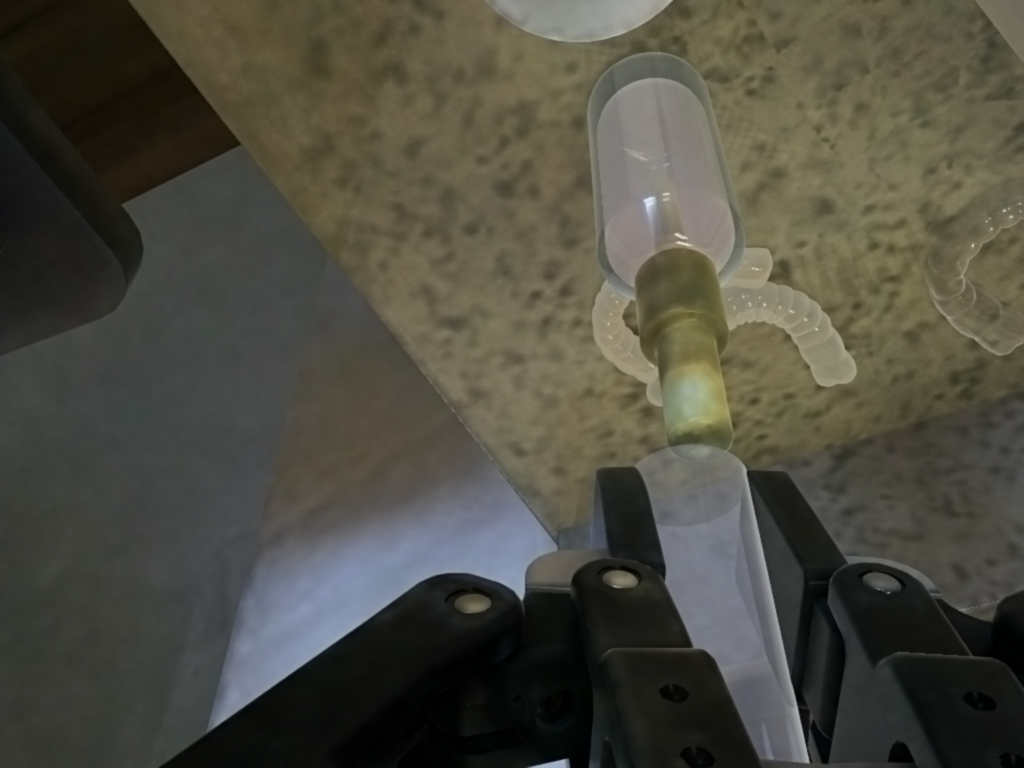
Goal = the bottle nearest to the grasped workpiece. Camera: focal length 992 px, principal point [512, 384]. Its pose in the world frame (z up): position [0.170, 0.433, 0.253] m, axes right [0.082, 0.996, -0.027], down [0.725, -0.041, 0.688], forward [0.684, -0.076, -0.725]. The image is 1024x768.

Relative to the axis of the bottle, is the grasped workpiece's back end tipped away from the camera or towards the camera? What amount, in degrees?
Towards, 0.8 deg
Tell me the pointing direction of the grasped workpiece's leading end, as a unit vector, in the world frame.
[0.02, -0.02, -1.00]
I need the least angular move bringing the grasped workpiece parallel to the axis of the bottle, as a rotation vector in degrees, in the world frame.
[1, 1, 0]
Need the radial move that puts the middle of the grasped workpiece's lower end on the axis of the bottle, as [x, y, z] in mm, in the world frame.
[5.0, 4.5, 0.0]
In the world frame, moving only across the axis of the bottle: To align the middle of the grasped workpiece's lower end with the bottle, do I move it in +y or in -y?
+y
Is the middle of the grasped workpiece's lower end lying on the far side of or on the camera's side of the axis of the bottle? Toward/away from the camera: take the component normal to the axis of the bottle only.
Camera's side
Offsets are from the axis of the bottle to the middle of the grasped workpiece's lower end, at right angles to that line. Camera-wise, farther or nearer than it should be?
Nearer
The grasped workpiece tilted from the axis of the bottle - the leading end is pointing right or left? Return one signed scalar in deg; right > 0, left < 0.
-1.4
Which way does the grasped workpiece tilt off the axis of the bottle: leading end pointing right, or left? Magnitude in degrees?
Left, 1.4 deg
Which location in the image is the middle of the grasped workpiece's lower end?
[685, 486]
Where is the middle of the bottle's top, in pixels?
[701, 443]
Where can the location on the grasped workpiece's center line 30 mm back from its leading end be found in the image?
[710, 639]
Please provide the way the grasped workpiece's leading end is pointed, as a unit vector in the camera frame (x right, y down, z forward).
[0.01, -0.67, 0.74]
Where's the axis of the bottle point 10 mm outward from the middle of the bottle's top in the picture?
[707, 484]
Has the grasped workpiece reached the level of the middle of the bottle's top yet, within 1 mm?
No
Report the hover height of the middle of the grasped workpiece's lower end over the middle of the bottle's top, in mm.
14.7 mm
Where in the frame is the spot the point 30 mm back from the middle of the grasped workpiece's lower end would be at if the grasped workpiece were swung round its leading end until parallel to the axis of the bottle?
[705, 641]
